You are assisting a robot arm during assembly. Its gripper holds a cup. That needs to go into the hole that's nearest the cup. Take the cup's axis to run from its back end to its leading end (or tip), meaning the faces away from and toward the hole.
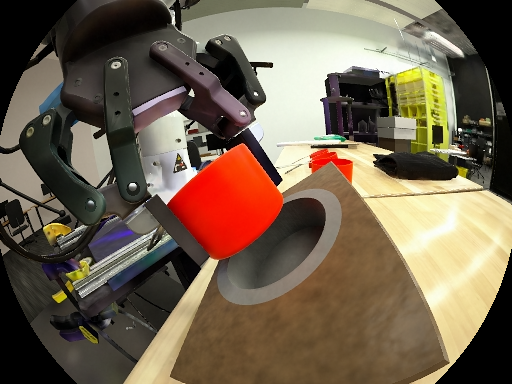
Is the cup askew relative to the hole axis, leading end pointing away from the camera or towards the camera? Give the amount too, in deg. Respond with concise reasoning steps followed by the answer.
If it were straight, the cup would be seen about 69° from end-on
It's seen about 74° from end-on
Its back end leans 74 - 69 = 5° away from the camera, so its leading end points towards the camera
Final answer: 5° towards
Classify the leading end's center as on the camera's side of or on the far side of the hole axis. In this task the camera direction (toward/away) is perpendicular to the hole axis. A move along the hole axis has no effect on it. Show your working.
Leading end at (247, 227), hole at (271, 237)
Gap along the axis ≈ 4.4 mm
Pushed straight in, it lands at (252, 233)
Its miss has a component of 16.1 px away from the camera
Scale that way ≈ 0.86 px/mm
Offset = 16.1 / 0.86 = 18.7 mm
Final answer: Far side
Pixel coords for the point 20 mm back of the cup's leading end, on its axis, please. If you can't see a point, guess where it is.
(223, 199)
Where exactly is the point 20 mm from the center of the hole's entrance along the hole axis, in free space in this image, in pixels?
(243, 205)
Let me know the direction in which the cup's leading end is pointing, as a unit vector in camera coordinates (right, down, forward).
[0.62, 0.77, 0.15]
